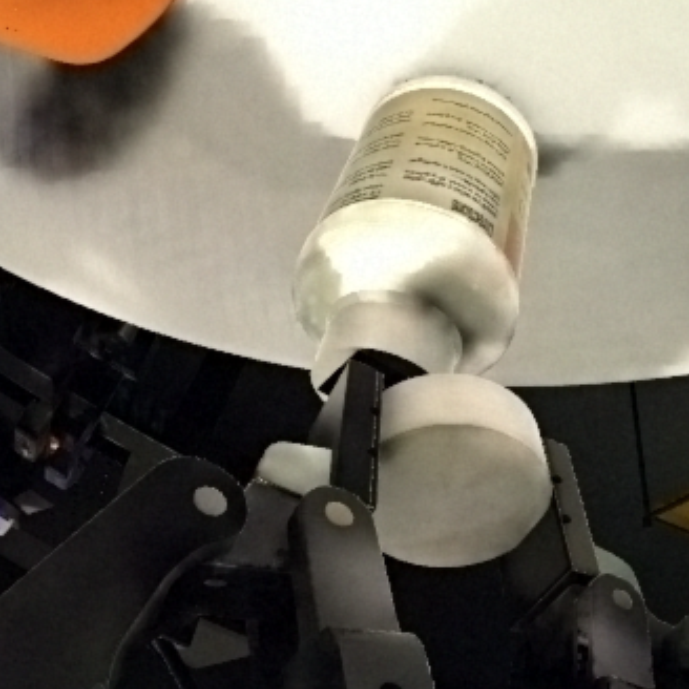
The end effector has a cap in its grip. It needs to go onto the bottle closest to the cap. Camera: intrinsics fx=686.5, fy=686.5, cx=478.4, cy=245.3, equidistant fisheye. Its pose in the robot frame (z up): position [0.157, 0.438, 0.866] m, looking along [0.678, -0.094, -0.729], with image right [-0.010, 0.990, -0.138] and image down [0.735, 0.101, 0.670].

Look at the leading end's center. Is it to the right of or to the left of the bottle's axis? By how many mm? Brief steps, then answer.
Leading end at (445, 451), bottle at (377, 392)
Gap along the axis ≈ 12.6 mm
Pushed straight on, it lands at (454, 401)
Its miss has a component of 77.6 px right
Scale that way ≈ 4.61 px/mm
Offset = 77.6 / 4.61 = 16.8 mm
Final answer: right, 16.8 mm
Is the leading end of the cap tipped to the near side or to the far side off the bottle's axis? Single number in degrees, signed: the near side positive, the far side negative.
-21
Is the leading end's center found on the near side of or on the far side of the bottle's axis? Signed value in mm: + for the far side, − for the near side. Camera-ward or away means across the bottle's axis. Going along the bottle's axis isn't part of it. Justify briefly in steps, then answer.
Leading end at (445, 451), bottle at (377, 392)
Gap along the axis ≈ 12.6 mm
Pushed straight on, it lands at (454, 401)
Its miss has a component of 9.4 px to the near side
Scale that way ≈ 2.51 px/mm
Offset = 9.4 / 2.51 = 3.7 mm
Final answer: -3.7
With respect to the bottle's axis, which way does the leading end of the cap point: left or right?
left
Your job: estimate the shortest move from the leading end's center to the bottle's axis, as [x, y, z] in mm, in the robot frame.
[0.4, -17.3, 0.0]
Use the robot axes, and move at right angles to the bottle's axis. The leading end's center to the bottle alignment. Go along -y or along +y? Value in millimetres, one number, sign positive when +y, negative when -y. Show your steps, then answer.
Move right ≈ -16.8 mm, along [0.19, 0.98, 0.00]
Move to the far side ≈ 3.7 mm, along [0.98, -0.19, 0.00]
y: -16.8 × 0.98 + 3.7 × -0.19 = -17.2 mm
Final answer: -17.2
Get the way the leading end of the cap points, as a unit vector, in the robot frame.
[0.32, -0.21, -0.92]
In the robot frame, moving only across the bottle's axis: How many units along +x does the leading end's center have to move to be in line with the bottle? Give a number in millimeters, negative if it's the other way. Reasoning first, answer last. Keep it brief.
Move right ≈ -16.8 mm, along [0.19, 0.98, 0.00]
Move to the far side ≈ 3.7 mm, along [0.98, -0.19, 0.00]
x: -16.8 × 0.19 + 3.7 × 0.98 = 0.4 mm
Final answer: 0.4
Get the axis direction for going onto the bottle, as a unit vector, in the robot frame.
[0.00, 0.00, -1.00]
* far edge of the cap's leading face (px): (431, 515)
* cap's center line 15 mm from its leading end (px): (448, 502)
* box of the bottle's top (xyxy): [311, 347, 445, 430]
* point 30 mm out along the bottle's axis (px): (343, 513)
